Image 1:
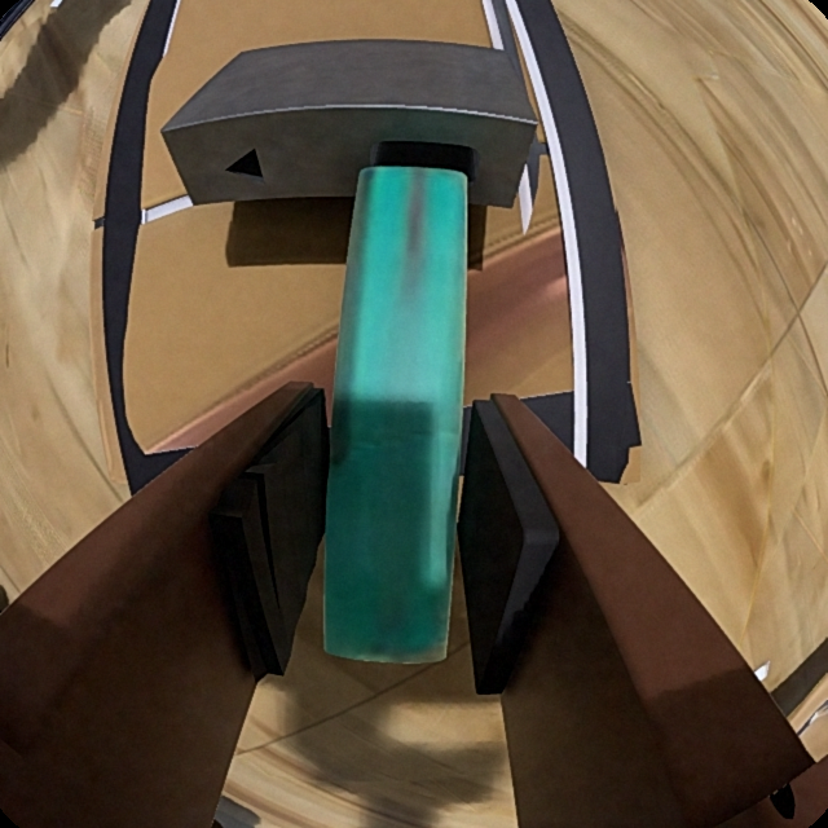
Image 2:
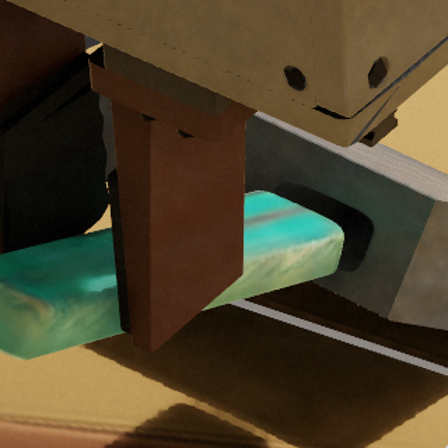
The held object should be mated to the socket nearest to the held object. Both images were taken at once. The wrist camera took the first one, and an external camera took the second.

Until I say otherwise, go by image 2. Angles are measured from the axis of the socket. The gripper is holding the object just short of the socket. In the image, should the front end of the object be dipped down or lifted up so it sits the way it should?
down
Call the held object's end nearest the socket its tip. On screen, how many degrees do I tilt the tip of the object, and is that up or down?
14.8°, down
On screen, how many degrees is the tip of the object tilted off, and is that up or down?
14.8°, up
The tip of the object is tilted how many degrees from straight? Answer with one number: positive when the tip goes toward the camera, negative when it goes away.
+3.0°
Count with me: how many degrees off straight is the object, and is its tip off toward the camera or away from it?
3.0 degrees, toward the camera.
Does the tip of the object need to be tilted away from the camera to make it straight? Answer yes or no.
yes
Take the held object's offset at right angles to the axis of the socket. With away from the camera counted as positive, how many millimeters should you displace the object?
-2.6 mm
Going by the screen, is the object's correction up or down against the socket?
The correction is up on the screen.
